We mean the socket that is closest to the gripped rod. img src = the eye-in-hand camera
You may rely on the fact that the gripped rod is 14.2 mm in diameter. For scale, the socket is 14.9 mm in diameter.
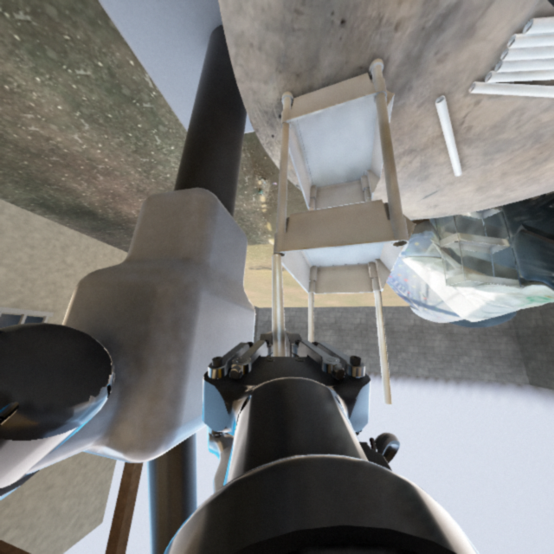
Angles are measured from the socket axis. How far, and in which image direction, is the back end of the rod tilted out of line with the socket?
3.6° to the right

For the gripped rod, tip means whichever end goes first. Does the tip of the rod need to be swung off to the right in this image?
Yes.

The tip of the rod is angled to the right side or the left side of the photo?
It is angled to the left side.

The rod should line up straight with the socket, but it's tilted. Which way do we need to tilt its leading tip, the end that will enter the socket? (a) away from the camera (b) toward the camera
b

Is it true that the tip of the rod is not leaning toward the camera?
Yes

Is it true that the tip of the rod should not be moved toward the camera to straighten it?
No

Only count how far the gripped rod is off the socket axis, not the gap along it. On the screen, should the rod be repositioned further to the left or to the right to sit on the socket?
It should be repositioned further to the right.

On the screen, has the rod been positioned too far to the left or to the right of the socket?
It has been positioned too far to the left.

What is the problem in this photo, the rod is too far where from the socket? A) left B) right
A
